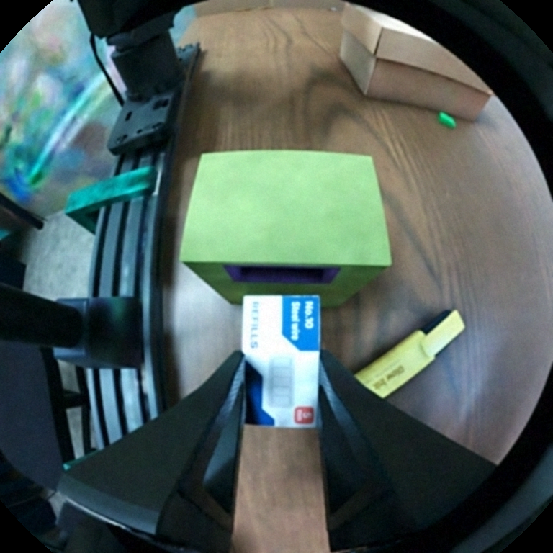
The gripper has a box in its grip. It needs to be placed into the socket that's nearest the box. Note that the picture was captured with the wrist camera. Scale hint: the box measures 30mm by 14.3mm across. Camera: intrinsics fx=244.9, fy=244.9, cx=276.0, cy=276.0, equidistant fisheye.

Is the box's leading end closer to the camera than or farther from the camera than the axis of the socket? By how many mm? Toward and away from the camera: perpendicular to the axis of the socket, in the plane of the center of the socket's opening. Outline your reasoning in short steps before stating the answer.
Leading end at x=282, y=298, socket at x=281, y=275
Gap along the axis ≈ 6.2 mm
Pushed straight in, it lands at x=282, y=283
Its miss has a component of 8.6 px farther from the camera
Scale that way ≈ 0.67 px/mm
Offset = 8.6 / 0.67 = 12.8 mm
=> Farther, 12.8 mm
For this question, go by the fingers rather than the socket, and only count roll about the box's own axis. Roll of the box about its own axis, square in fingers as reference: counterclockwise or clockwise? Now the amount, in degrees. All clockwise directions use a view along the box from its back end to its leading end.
Counterclockwise, 7°
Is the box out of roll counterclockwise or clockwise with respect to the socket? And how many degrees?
Counterclockwise, 5°
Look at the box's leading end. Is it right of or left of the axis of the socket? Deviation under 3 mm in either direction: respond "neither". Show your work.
Leading end at x=282, y=298, socket at x=281, y=275
Gap along the axis ≈ 6.2 mm
Pushed straight in, it lands at x=282, y=283
Its miss has a component of 1.2 px right
Scale that way ≈ 2.5 px/mm
Offset = 1.2 / 2.5 = 0.5 mm
=> neither
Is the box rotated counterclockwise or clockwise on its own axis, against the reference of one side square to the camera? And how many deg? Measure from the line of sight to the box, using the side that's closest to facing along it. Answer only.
Counterclockwise, 5°
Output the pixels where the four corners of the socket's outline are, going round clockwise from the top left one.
x=231, y=266, x=332, y=268, x=323, y=282, x=240, y=280
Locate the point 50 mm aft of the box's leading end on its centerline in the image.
x=280, y=414
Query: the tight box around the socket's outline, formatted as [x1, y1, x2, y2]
[231, 266, 332, 282]
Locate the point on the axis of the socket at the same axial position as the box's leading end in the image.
x=281, y=291
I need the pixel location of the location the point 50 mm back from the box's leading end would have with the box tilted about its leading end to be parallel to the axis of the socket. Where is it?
x=279, y=416
